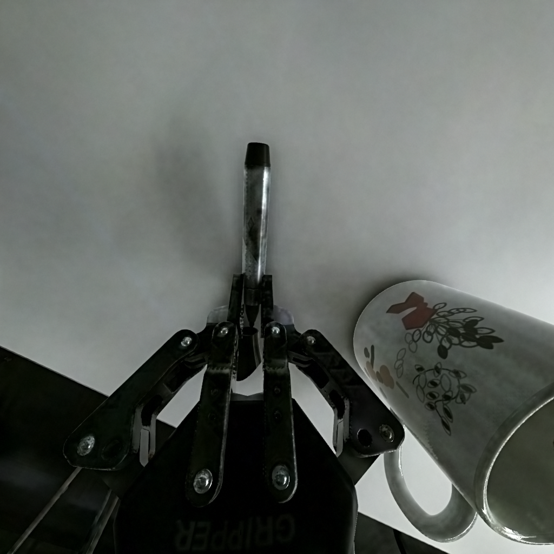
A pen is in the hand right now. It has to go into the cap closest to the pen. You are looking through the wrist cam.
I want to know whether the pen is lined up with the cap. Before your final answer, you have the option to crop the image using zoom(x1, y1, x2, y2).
zoom(200, 270, 300, 370)
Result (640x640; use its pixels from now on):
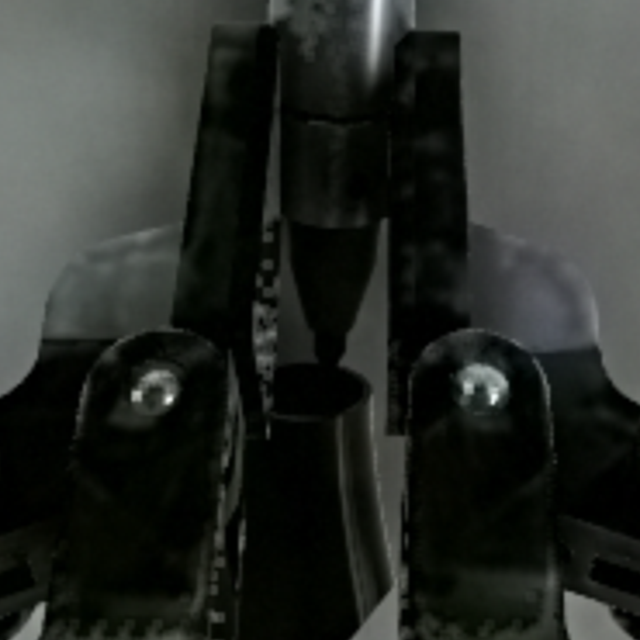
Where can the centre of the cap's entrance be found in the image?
[305, 389]
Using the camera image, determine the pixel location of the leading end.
[328, 368]
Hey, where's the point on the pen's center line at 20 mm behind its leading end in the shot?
[334, 222]
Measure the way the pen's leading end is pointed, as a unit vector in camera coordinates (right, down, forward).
[-0.08, 0.92, 0.38]
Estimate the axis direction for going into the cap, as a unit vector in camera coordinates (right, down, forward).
[-0.07, 0.98, 0.20]
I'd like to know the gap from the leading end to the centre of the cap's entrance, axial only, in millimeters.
1 mm
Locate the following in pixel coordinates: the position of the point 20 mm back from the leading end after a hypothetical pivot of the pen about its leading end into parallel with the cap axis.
[336, 209]
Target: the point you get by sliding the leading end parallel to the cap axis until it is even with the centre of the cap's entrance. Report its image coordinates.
[328, 379]
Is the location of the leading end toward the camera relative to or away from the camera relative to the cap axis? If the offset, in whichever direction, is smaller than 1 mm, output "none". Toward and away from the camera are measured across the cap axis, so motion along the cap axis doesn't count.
away
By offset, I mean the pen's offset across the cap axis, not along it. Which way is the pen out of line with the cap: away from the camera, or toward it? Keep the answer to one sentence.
It is out of line away from the camera.
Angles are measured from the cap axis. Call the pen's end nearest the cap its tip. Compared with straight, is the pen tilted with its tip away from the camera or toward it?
It's tilted with its tip away from the camera.
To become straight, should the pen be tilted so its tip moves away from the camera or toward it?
It should be tilted so its tip moves toward the camera.
